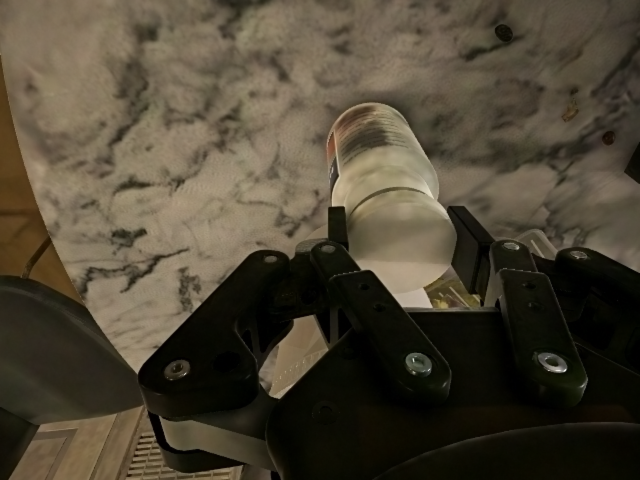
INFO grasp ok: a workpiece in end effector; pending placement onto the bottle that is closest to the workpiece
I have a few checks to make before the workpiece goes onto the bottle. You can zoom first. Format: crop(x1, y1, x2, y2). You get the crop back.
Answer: crop(310, 160, 470, 320)
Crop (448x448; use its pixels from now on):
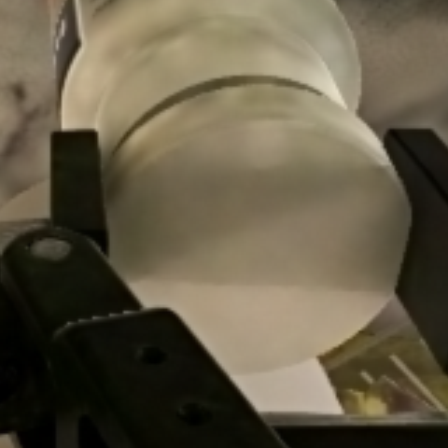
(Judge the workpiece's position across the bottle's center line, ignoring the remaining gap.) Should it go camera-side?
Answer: Yes.
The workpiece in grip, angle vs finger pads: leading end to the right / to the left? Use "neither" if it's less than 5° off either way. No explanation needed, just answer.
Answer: neither
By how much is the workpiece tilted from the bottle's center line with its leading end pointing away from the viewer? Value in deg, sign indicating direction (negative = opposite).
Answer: 2
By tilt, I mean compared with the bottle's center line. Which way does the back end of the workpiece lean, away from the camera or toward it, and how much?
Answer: Toward the camera, 2 degrees.
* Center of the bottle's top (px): (233, 191)
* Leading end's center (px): (239, 218)
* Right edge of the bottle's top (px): (366, 153)
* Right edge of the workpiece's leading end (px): (393, 176)
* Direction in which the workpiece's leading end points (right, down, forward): [-0.01, -0.58, 0.82]
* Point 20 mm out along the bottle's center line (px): (257, 273)
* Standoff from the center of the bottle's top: 3.3 mm
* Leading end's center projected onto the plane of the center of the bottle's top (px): (236, 206)
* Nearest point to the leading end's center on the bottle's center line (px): (237, 203)
